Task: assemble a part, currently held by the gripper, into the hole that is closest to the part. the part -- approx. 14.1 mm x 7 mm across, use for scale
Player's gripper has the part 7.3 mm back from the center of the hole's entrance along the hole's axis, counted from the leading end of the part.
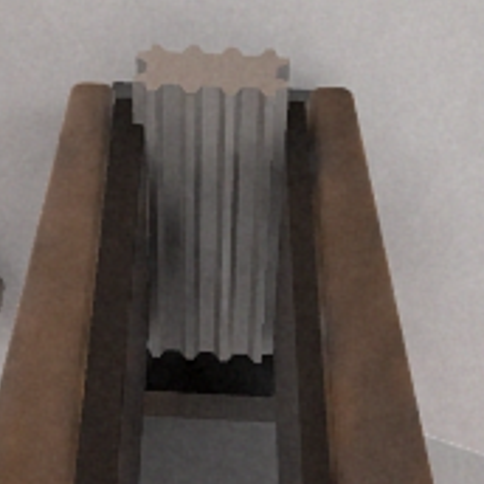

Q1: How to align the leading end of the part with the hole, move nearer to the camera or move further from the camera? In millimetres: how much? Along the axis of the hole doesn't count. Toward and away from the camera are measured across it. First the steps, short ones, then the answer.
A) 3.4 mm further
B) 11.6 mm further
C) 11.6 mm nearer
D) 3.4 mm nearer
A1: Leading end at (207, 335), hole at (208, 361)
Gap along the axis ≈ 7.3 mm
Pushed straight in, it lands at (207, 383)
Its miss has a component of 21.9 px nearer to the camera
Scale that way ≈ 6.44 px/mm
Offset = 21.9 / 6.44 = 3.4 mm
=> A

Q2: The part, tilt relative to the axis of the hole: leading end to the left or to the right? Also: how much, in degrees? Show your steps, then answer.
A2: Leading end at (207, 335)
30 mm back along its center line: (211, 120)
If it were straight, that would be at (206, 105)
The difference has a component of 4.1 px to the right
At about 10.59 px/mm, that's 4.1 / 10.59 = 0.4 mm
Its rear end leans asin(0.4 / 30) = 1° that way, so its leading end points to the left
=> Left, 1°

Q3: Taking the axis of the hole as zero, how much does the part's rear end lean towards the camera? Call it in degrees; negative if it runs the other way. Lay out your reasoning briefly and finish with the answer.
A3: If it were straight, the part would be seen about 46° from end-on
It's seen about 42° from end-on
Its rear end leans 46 - 42 = 4° nearer to the camera, so its leading end points further from the camera
=> 4
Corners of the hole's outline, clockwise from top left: (137, 326), (287, 334), (284, 398), (127, 389)
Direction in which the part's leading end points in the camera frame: [0.00, 0.74, 0.67]
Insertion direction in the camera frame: [0.01, 0.79, 0.61]
